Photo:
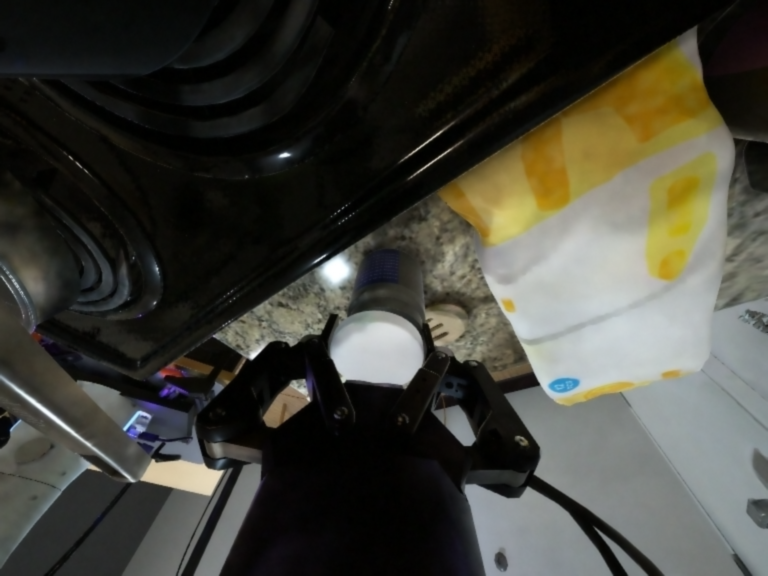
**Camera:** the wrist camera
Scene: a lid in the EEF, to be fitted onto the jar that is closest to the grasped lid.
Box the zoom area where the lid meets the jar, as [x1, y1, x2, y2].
[310, 250, 460, 400]
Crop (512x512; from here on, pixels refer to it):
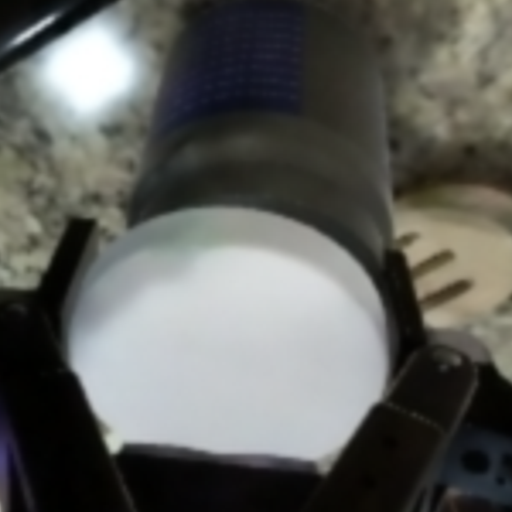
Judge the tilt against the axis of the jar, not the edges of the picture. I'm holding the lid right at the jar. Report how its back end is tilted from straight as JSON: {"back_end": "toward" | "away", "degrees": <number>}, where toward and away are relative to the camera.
{"back_end": "toward", "degrees": 7}
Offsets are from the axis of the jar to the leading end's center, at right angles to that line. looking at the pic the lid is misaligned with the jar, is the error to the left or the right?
to the left
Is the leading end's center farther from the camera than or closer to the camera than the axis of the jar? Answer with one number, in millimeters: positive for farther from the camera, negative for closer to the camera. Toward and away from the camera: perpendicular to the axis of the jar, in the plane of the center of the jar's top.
0.0
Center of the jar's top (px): [254, 292]
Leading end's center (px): [230, 331]
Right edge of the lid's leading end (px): [385, 348]
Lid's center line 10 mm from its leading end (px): [226, 367]
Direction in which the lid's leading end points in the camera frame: [0.06, -0.51, 0.86]
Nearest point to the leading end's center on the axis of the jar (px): [250, 333]
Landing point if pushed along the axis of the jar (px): [235, 290]
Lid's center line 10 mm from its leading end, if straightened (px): [225, 371]
